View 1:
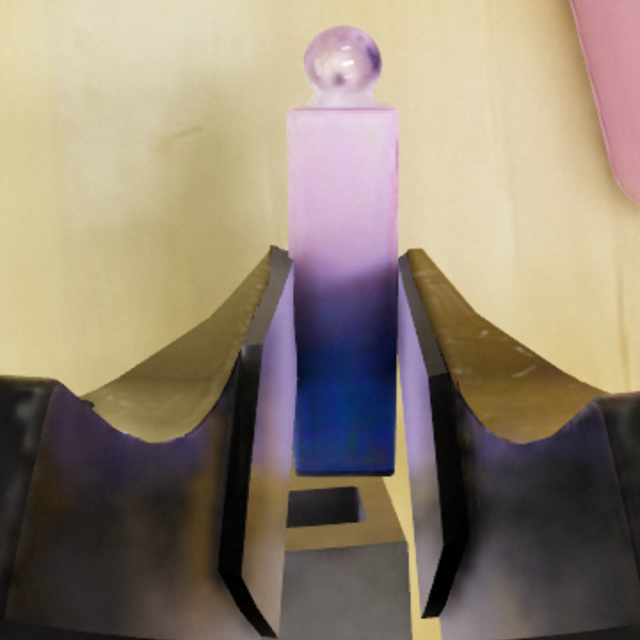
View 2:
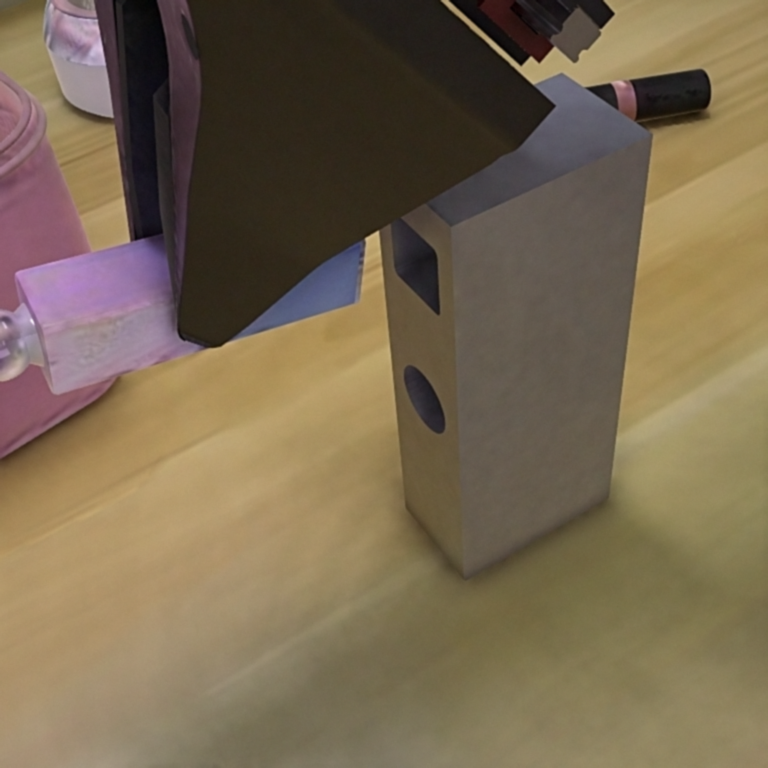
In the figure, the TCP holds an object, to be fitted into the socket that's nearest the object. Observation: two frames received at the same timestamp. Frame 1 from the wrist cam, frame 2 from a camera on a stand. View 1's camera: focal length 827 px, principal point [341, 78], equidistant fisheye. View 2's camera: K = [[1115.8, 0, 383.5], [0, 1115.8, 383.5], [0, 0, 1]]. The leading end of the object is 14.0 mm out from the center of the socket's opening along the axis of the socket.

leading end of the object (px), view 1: [344, 455]
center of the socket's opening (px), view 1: [315, 506]
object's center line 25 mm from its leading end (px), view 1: [344, 338]
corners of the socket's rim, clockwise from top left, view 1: [267, 492], [357, 485], [367, 521], [268, 529]
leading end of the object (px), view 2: [344, 246]
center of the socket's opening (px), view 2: [414, 262]
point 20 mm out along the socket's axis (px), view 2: [338, 298]
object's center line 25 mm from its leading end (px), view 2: [238, 276]
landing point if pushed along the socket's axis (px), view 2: [397, 222]
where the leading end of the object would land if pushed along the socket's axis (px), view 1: [348, 518]
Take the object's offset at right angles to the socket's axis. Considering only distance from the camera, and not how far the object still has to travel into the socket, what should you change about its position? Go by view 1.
Move it farther from the camera
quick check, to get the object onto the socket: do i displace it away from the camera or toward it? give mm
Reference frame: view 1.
away from the camera, 7.1 mm
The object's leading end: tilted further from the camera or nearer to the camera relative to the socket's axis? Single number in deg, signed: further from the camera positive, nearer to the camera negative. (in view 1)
7.9
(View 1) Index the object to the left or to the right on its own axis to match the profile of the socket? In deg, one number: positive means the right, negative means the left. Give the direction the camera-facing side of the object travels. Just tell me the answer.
5.3
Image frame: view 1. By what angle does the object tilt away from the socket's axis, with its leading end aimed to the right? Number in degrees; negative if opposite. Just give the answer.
-2.8
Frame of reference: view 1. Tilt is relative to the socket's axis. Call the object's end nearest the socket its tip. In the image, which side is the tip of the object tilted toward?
Left
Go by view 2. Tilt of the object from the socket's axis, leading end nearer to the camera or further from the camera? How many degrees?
further, 3.8°
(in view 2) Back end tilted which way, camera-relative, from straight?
Toward the camera.
